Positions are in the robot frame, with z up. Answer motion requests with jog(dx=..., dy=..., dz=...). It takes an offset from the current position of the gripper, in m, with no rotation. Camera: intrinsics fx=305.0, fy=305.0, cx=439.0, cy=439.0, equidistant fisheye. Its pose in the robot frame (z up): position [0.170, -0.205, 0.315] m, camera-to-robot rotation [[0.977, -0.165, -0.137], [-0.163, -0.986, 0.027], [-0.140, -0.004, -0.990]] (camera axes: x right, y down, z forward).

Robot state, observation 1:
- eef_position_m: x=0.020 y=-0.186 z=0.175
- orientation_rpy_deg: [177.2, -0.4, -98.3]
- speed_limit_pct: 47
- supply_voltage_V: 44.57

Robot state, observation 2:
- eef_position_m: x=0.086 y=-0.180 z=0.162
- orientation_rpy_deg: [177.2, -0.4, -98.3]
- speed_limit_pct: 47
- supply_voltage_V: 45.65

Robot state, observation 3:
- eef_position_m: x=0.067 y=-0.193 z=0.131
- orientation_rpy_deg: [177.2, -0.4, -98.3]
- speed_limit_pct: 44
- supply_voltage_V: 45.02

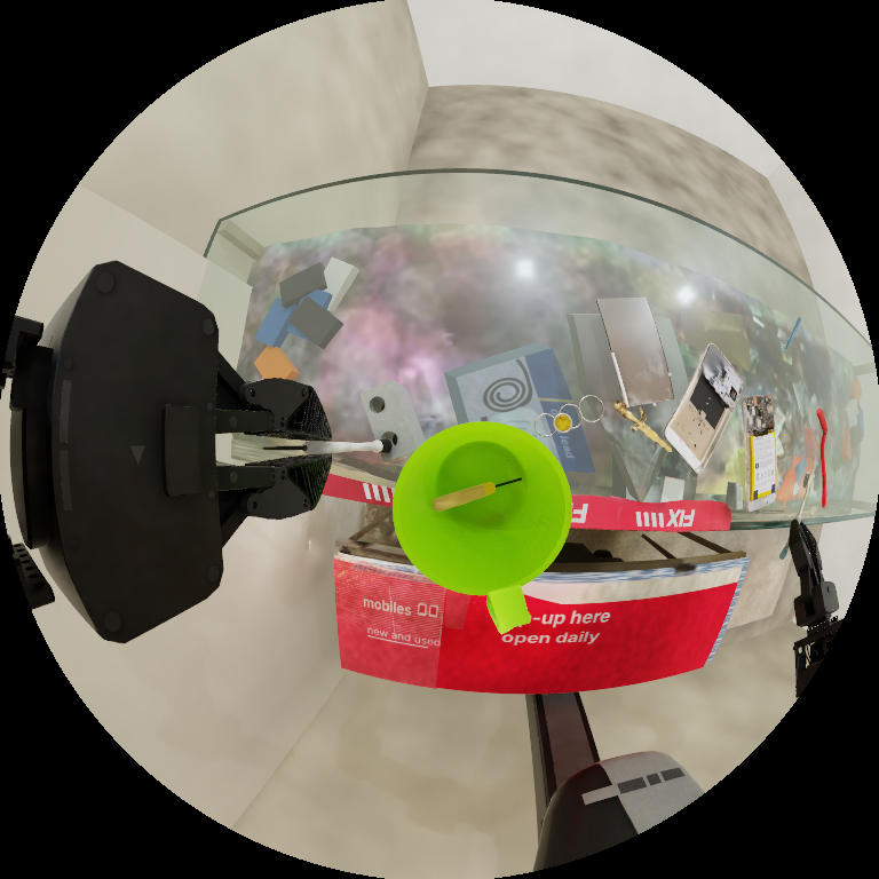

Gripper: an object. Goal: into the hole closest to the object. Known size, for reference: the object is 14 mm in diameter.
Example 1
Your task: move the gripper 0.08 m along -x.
jog(dx=-0.080, dy=0.000, dz=0.000)

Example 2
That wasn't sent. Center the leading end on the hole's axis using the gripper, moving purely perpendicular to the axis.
jog(dx=0.003, dy=0.005, dz=0.000)

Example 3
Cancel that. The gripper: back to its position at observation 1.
jog(dx=-0.047, dy=0.007, dz=0.044)
